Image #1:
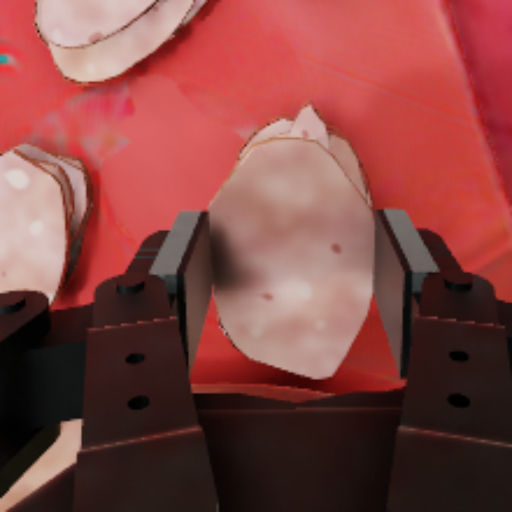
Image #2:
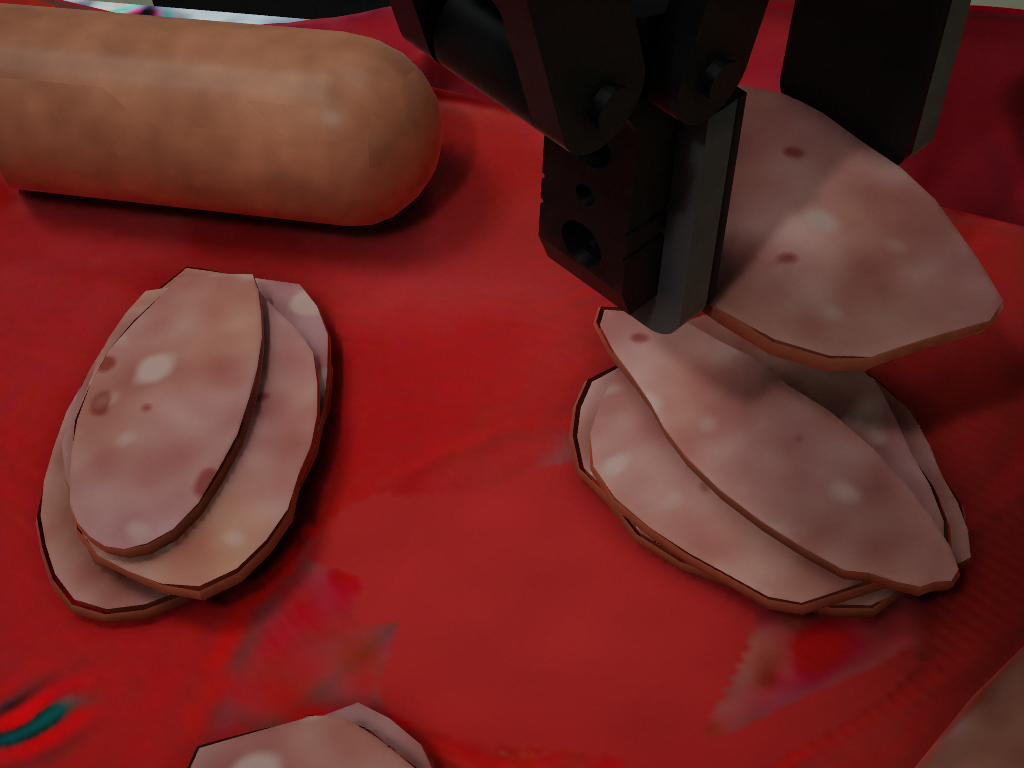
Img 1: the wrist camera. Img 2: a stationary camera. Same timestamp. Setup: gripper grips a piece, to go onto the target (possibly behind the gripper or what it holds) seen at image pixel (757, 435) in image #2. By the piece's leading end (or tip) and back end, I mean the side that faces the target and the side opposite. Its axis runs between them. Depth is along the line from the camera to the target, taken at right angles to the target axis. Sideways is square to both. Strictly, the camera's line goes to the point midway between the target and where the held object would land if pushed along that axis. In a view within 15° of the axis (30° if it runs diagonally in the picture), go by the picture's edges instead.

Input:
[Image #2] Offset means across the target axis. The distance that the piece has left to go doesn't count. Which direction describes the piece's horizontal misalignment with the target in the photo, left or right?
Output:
Right

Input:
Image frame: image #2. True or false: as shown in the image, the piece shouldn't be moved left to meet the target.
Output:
False

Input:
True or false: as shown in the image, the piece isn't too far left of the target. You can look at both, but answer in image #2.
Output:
True

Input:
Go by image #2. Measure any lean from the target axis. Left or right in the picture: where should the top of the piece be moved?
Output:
Left

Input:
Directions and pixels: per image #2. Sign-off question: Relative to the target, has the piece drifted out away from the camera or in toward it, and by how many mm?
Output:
Out away from the camera, 3 mm

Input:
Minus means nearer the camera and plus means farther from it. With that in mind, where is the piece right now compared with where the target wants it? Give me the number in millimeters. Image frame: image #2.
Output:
+3 mm
